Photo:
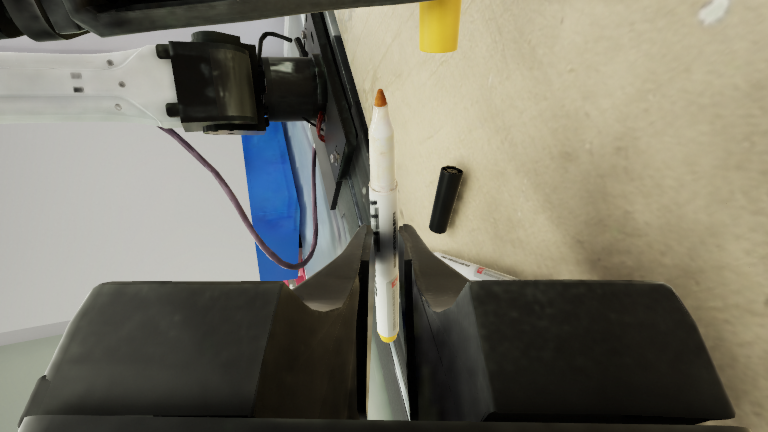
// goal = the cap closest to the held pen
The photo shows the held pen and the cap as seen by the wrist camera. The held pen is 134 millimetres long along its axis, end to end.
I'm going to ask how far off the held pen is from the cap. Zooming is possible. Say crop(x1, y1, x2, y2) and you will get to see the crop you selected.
crop(240, 0, 520, 280)
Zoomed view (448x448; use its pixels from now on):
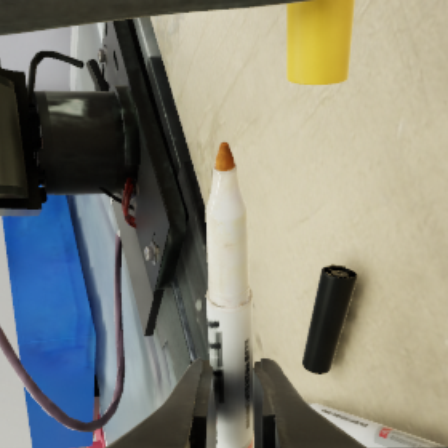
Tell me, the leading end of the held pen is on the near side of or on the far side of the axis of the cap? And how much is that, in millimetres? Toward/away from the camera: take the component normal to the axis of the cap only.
9.0 mm to the near side
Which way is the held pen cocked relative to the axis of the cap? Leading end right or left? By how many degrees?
1° right
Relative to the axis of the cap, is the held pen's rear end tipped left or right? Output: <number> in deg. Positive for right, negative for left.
-1
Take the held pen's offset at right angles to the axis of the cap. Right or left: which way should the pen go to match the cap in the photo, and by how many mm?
Right, 16.3 mm
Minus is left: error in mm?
-16.3 mm
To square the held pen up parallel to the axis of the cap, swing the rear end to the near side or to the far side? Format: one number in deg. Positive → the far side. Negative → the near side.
-10
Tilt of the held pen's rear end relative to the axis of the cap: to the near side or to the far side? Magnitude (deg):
10° to the far side
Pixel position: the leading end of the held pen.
(224, 142)
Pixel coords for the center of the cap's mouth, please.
(317, 78)
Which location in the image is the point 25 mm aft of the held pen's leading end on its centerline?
(228, 260)
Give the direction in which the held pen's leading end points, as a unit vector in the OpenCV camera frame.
[-0.02, -0.73, -0.69]
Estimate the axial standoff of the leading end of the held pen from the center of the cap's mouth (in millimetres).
8.3
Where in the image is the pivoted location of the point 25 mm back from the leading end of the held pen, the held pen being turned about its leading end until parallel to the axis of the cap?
(229, 271)
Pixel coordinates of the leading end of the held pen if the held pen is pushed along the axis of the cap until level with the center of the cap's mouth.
(222, 92)
